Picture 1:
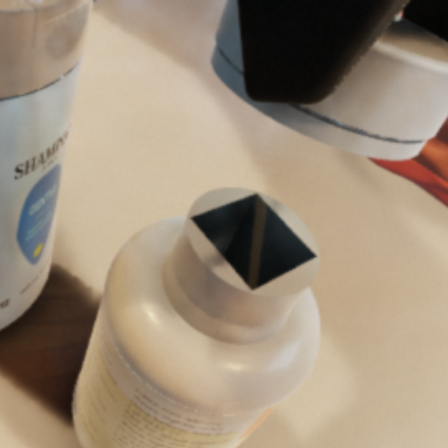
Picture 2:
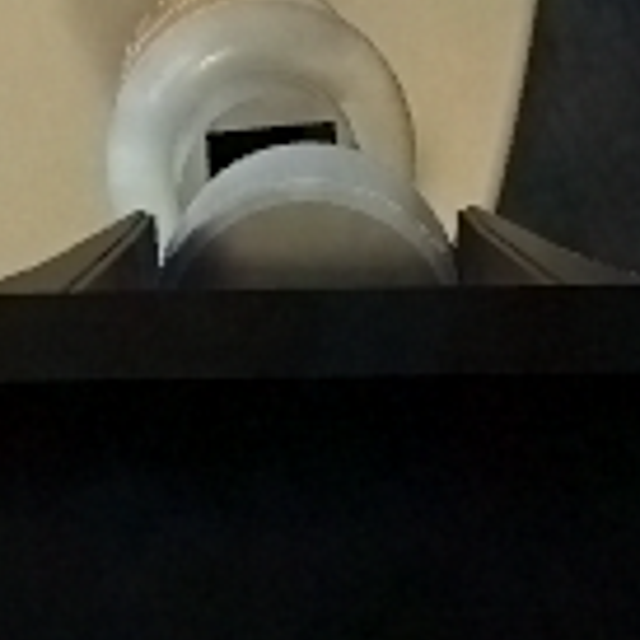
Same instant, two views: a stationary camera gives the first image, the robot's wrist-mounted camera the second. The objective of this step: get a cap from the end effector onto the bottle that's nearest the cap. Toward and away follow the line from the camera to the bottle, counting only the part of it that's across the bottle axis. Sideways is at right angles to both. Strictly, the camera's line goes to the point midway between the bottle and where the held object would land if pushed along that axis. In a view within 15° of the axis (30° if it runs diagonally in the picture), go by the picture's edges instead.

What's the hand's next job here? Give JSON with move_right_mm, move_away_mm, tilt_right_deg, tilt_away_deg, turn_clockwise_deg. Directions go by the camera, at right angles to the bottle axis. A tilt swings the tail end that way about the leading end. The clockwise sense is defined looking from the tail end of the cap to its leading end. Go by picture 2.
{"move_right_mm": -0.7, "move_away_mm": -2.7, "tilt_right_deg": 9, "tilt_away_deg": -5, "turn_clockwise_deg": 0}
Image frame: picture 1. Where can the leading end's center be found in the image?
[316, 97]
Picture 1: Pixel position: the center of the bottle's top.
[254, 237]
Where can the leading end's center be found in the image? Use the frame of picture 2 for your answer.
[310, 286]
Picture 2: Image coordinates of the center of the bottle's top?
[275, 194]
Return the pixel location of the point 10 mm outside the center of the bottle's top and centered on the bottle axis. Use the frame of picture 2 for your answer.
[280, 212]
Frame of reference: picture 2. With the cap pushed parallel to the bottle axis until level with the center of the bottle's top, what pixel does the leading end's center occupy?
[284, 209]
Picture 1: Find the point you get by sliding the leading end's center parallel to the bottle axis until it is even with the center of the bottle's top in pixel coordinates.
[243, 231]
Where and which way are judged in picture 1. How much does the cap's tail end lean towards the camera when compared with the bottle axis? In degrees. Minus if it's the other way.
-9.6
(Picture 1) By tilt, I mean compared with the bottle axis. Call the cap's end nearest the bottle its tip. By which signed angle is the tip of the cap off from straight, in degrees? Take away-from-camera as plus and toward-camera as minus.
-9.6°
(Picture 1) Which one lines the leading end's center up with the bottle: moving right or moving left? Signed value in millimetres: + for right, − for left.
+2.8
